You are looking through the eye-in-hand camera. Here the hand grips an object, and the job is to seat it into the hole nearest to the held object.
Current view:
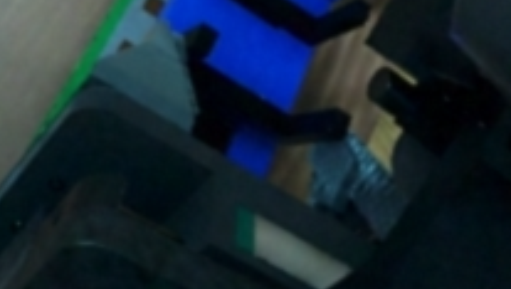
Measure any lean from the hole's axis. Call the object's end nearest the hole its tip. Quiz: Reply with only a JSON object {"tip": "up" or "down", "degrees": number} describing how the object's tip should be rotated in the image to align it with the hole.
{"tip": "down", "degrees": 3}
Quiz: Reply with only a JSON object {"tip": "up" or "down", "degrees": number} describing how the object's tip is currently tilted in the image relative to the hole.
{"tip": "up", "degrees": 3}
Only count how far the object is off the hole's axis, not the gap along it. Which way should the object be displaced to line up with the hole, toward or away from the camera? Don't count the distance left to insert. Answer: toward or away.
toward
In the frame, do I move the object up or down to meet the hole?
down
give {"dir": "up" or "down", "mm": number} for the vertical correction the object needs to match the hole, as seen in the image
{"dir": "down", "mm": 7.2}
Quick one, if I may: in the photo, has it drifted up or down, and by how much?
Up, 7.2 mm
